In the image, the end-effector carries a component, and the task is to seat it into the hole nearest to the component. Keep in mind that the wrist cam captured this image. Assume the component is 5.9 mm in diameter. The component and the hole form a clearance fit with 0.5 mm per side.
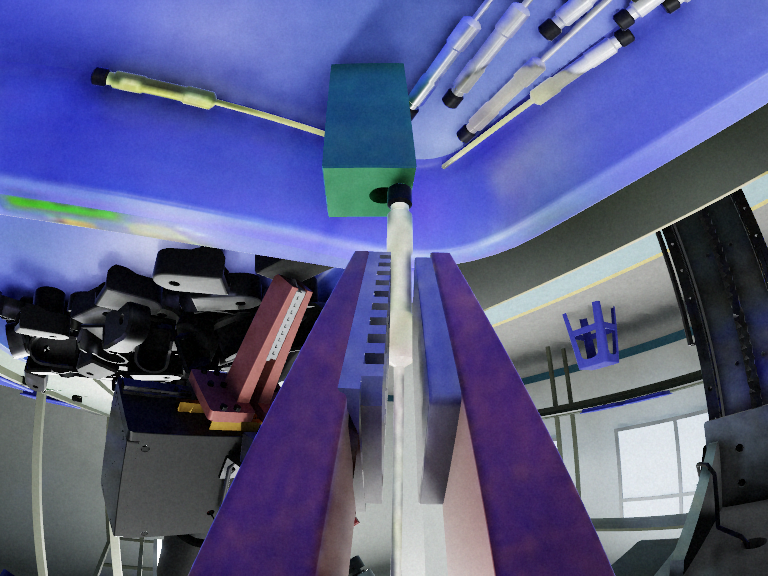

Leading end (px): [399, 188]
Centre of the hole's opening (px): [383, 195]
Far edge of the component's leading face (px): [399, 196]
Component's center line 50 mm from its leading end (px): [398, 402]
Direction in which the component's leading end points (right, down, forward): [0.02, -0.91, 0.40]
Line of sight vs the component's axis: 51 degrees
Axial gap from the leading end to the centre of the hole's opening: 1.2 mm
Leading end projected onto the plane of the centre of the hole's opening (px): [399, 184]
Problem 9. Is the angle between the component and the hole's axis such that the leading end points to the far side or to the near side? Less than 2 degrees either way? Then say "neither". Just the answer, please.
neither
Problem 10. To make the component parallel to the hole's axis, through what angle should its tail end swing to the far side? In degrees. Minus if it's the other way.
1
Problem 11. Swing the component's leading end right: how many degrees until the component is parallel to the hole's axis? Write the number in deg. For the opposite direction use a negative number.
-3
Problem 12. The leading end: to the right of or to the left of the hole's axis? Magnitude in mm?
Right, 4.2 mm
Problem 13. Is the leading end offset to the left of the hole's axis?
No
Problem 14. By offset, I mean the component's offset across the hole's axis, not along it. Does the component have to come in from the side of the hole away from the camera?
No
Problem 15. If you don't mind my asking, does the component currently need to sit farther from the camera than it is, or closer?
farther
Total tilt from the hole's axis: 3 degrees
